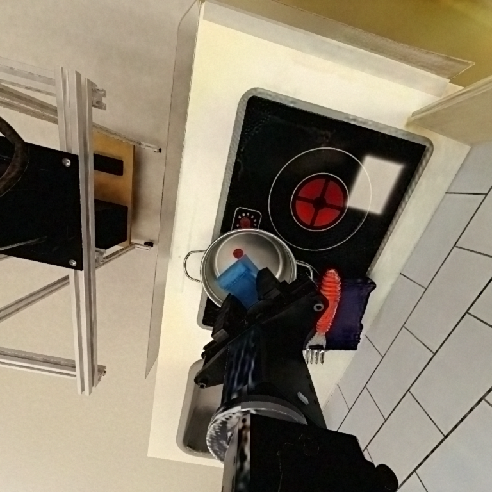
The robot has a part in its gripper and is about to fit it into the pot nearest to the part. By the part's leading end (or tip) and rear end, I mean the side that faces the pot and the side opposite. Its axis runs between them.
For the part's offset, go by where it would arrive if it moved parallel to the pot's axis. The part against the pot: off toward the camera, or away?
away
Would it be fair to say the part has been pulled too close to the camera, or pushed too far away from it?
pushed
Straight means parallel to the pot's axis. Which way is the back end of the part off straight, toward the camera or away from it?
Toward the camera, by 11°.
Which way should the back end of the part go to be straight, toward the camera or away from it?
Away from the camera, by 11°.
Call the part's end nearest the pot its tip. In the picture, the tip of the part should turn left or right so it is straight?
left
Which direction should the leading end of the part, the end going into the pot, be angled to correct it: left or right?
left
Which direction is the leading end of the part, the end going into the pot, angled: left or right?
right
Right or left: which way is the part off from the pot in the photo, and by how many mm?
Right, 6 mm
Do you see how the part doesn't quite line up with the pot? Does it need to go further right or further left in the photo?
It needs to go further left.
